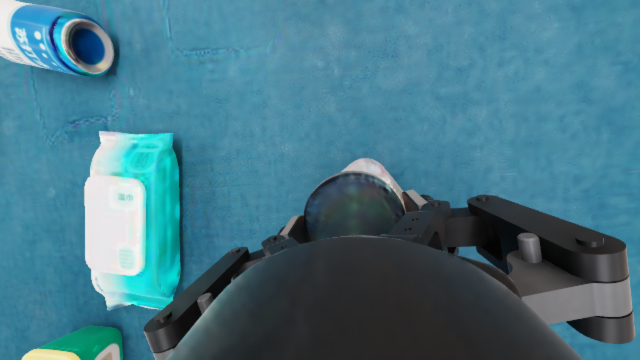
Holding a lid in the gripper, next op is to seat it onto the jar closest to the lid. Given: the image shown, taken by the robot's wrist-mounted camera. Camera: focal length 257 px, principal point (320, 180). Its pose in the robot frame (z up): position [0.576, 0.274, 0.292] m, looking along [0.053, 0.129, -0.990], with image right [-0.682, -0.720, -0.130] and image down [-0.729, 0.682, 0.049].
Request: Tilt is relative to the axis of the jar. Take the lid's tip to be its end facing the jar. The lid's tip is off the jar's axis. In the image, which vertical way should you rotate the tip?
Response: Down
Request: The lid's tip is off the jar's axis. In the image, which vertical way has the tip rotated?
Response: Up
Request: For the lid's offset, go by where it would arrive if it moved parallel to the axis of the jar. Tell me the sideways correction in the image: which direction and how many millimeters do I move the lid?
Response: Right, 7 mm
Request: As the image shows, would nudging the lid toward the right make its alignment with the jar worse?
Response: No
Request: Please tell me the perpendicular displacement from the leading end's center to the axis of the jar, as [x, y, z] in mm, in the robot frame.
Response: [-4.0, -5.2, 0.0]
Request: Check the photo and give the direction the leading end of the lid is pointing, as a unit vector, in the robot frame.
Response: [0.12, -0.09, -0.99]
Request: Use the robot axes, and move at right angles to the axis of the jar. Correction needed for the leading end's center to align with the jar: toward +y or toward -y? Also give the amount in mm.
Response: 5 mm -y
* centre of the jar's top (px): (362, 212)
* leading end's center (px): (354, 218)
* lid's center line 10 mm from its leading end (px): (354, 223)
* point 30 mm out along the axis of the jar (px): (364, 220)
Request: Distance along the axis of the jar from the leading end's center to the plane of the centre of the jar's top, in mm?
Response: Unclear from nearly end-on: about 11 to 32 mm. A side view would settle it.
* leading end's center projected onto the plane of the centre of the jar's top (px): (354, 213)
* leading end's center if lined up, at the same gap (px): (363, 217)
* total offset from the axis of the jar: 7 mm
